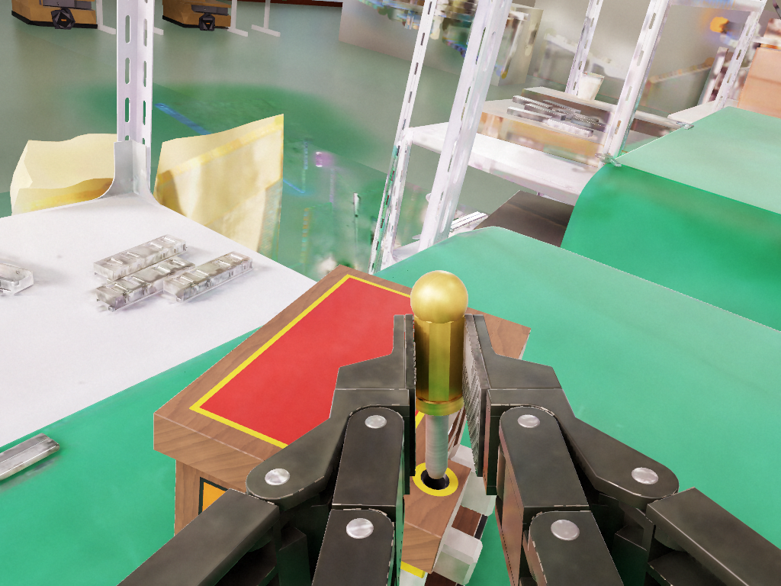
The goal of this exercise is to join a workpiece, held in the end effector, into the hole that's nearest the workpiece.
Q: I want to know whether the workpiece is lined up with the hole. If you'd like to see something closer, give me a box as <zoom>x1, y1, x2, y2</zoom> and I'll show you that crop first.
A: <zoom>370, 370, 530, 530</zoom>
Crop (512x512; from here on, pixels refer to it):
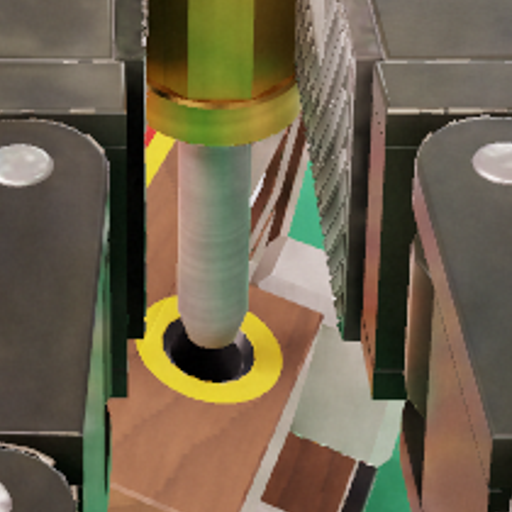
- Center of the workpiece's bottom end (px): (212, 334)
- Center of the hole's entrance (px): (208, 347)
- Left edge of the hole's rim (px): (168, 334)
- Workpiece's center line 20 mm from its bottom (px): (215, 140)
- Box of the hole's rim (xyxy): [168, 317, 249, 377]
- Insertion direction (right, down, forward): [-0.17, 0.87, 0.46]
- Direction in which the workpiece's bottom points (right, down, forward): [0.02, 0.91, 0.41]
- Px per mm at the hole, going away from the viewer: 7.9
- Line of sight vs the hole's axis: 48°
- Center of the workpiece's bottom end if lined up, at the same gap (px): (215, 321)
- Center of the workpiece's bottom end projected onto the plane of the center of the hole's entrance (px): (205, 361)

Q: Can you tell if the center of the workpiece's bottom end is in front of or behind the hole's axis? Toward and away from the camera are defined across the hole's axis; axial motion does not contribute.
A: In front

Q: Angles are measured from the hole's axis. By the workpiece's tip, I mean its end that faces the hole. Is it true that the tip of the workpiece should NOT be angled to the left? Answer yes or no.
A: no

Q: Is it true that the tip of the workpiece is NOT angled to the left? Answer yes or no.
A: yes

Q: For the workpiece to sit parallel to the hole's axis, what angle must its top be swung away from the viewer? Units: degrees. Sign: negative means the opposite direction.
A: -1
